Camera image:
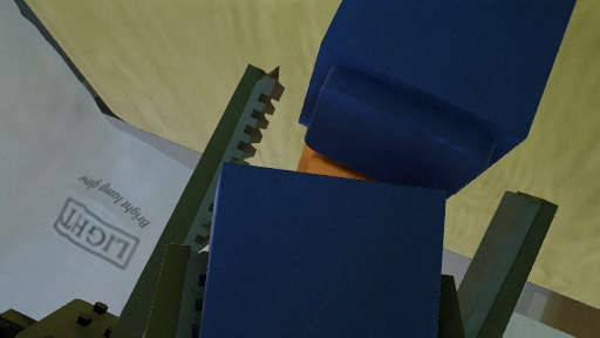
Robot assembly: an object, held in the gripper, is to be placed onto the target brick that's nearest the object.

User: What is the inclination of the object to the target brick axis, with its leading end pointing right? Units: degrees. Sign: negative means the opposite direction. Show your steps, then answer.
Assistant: Leading end at (317, 191)
20 mm back along its center line: (304, 317)
If it were straight, that would be at (264, 305)
The difference has a component of 41.1 px right
At about 6.49 px/mm, that's 41.1 / 6.49 = 6.3 mm
Its back end leans asin(6.3 / 20) = 18° that way, so its leading end points left
=> -18

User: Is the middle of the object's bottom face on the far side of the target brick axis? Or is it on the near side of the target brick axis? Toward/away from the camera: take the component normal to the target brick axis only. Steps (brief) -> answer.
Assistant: Leading end at (317, 191), target brick at (385, 154)
Gap along the axis ≈ 9.5 mm
Pushed straight on, it lands at (340, 141)
Its miss has a component of 6.6 px to the far side
Scale that way ≈ 2.26 px/mm
Offset = 6.6 / 2.26 = 2.9 mm
=> Far side

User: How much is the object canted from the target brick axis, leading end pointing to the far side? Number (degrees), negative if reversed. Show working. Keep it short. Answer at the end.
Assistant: If it were straight, the object would be seen about 73° from end-on
It's seen about 81° from end-on
Its back end leans 81 - 73 = 8° to the far side, so its leading end points to the near side
=> -8

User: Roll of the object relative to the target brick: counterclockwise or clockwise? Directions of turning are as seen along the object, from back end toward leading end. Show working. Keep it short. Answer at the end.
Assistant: Across its leading end, its midline runs from (218, 179) to (412, 203)
Matched to the target brick, that would run from (218, 180) to (414, 202)
So it's rolled about 4° clockwise
=> Clockwise
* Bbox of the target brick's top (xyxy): [300, 84, 494, 209]
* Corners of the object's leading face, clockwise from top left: (222, 161), (447, 190), (386, 213), (215, 192)
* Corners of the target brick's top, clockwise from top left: (320, 84), (494, 165), (437, 209), (300, 145)
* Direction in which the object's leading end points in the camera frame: [0.10, -0.98, 0.18]
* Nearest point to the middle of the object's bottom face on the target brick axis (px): (363, 206)
